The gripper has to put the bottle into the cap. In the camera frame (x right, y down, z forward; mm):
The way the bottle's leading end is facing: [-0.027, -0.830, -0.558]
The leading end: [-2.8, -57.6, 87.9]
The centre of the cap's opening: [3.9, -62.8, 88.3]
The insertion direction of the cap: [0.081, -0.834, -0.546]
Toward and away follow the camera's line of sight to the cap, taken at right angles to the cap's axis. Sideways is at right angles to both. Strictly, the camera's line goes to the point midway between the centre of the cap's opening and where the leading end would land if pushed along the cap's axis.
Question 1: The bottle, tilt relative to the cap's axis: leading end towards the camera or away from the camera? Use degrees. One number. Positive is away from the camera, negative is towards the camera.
-1

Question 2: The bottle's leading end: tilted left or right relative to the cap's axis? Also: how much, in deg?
Left, 6°

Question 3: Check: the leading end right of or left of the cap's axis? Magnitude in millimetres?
Left, 6.3 mm

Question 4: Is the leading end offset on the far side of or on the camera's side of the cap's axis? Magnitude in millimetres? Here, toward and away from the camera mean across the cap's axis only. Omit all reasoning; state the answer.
Camera's side, 3.3 mm
